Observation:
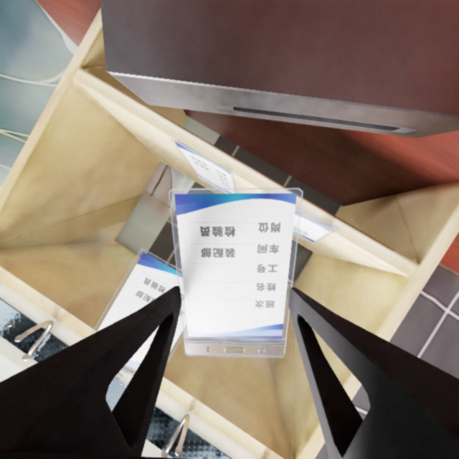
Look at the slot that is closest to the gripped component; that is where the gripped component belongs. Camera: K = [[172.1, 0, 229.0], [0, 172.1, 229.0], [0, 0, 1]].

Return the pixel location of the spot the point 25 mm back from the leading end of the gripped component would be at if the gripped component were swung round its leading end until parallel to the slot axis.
[229, 233]
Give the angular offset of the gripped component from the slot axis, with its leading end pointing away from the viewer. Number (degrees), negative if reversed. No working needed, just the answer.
0
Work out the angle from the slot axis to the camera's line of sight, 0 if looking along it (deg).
74
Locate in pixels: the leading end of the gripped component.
[235, 188]
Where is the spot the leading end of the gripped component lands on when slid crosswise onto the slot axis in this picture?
[297, 195]
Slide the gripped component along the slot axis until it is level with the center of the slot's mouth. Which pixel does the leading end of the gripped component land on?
[244, 110]
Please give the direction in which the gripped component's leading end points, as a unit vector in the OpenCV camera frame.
[-0.01, -0.96, -0.29]
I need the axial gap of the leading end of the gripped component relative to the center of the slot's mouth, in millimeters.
34.8
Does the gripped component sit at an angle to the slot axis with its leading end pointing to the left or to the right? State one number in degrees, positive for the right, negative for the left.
-7
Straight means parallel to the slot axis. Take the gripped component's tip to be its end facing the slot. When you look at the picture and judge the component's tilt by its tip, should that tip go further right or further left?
The tip should go further right.
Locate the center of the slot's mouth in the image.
[315, 118]
